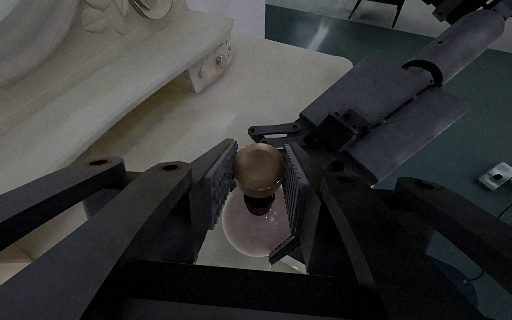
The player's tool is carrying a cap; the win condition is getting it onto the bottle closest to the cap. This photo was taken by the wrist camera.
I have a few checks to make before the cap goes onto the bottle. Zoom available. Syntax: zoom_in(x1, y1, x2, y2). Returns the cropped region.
zoom_in(210, 130, 310, 230)
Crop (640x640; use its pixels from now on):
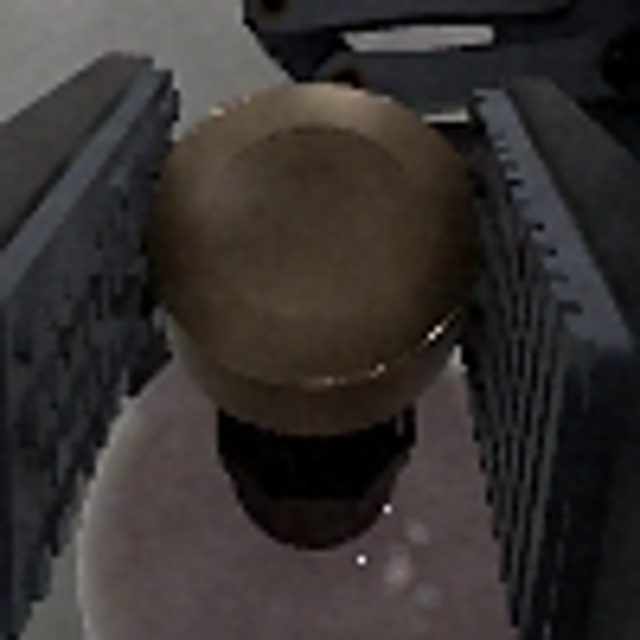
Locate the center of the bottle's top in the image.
(315, 399)
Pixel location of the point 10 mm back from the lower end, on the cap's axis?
(313, 243)
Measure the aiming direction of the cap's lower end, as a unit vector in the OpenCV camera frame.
[0.00, 0.49, 0.87]
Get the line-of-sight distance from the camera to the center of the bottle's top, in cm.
12.7 cm
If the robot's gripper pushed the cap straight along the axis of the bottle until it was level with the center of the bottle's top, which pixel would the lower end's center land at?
(312, 373)
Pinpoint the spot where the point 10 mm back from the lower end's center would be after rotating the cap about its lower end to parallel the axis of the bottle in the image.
(312, 243)
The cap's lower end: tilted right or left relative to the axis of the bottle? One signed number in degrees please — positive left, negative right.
1
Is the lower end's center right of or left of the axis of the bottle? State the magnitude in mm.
Left, 0.4 mm
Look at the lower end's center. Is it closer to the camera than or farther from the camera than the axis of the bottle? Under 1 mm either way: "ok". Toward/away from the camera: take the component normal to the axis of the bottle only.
Farther
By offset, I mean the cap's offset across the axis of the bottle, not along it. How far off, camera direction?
3.0 mm too far from the camera.
